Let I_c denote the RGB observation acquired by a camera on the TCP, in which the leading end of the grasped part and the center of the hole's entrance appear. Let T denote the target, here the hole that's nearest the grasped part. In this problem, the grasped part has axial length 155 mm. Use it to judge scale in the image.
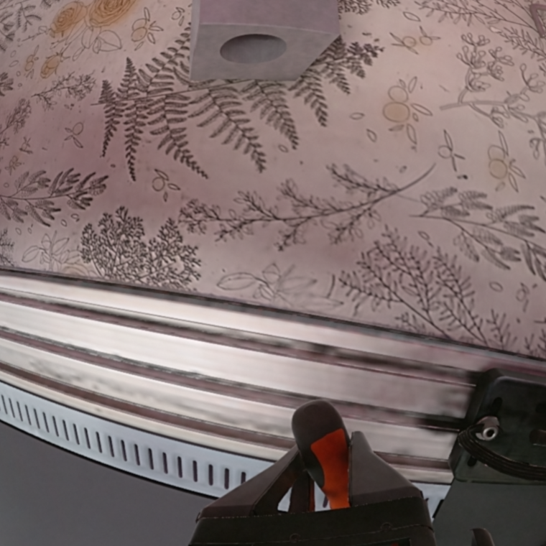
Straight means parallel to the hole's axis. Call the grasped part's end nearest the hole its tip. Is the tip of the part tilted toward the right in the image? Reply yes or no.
no

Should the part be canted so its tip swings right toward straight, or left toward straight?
Right

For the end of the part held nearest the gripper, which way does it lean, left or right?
right

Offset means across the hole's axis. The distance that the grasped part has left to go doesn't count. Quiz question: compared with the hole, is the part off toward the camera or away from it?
Toward it

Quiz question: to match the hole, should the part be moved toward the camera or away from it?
Away from it

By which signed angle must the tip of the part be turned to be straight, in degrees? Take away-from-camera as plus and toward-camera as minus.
+7°

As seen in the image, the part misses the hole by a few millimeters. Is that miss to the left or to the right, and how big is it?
To the right, 13 mm

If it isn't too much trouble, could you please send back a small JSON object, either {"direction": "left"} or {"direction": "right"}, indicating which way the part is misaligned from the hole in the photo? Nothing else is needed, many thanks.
{"direction": "right"}

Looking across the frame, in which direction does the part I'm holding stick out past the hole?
To the right.
